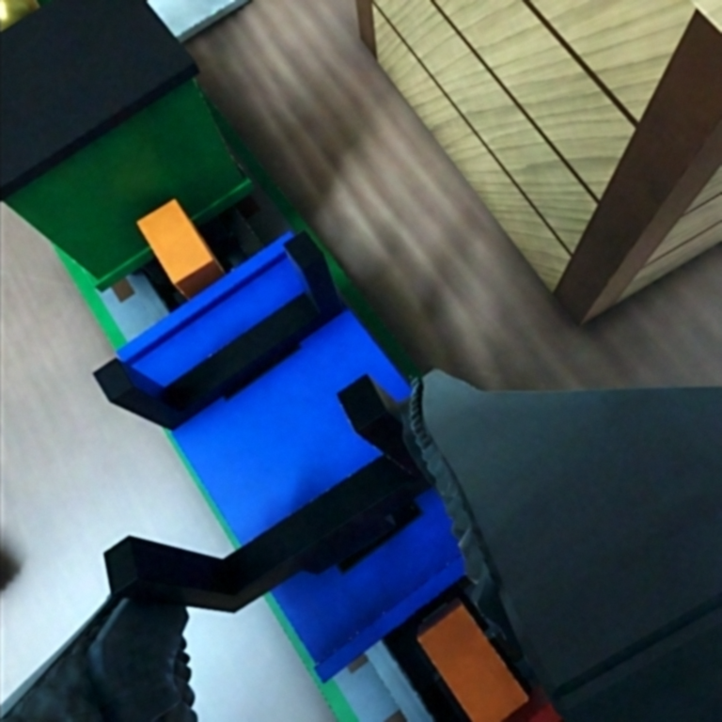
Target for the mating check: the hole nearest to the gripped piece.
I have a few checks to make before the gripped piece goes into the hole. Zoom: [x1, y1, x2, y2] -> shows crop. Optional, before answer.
[210, 420, 500, 710]
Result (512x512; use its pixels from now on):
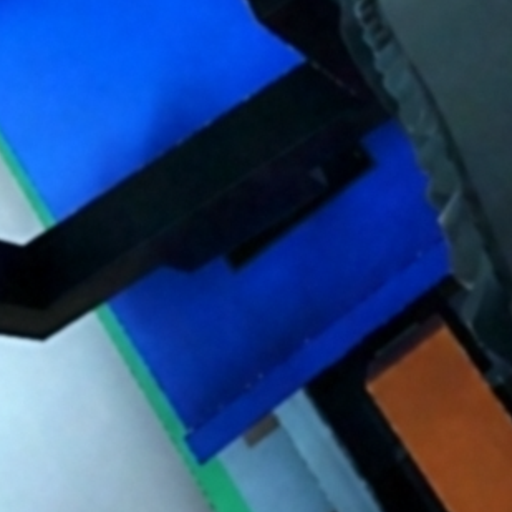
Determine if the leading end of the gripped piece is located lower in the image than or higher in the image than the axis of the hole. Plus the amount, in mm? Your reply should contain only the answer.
Lower, 3.3 mm
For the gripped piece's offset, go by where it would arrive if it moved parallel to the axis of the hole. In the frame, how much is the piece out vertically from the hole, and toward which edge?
3.3 mm, toward the bottom edge
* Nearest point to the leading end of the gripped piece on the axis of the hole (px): (269, 176)
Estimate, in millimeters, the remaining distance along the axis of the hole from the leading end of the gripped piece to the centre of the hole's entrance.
Unclear from nearly end-on: roughly 11 to 28 mm. A look from the side would help.
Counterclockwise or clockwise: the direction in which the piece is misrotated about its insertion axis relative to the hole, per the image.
clockwise
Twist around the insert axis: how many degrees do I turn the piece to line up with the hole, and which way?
7°, counterclockwise
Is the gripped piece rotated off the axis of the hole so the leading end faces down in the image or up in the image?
Down
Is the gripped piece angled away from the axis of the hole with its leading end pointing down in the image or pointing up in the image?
Down
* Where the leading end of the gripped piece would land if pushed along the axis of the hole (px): (267, 207)
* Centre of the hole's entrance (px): (280, 182)
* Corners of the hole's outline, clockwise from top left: (194, 200), (323, 103), (367, 163), (236, 262)
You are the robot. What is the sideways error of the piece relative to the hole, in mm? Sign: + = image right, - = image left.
-1.8 mm
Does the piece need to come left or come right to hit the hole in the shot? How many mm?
Right, 1.8 mm
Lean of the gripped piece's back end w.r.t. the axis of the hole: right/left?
Left
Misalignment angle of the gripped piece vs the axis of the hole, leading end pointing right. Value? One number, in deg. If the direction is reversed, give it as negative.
20
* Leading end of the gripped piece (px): (254, 204)
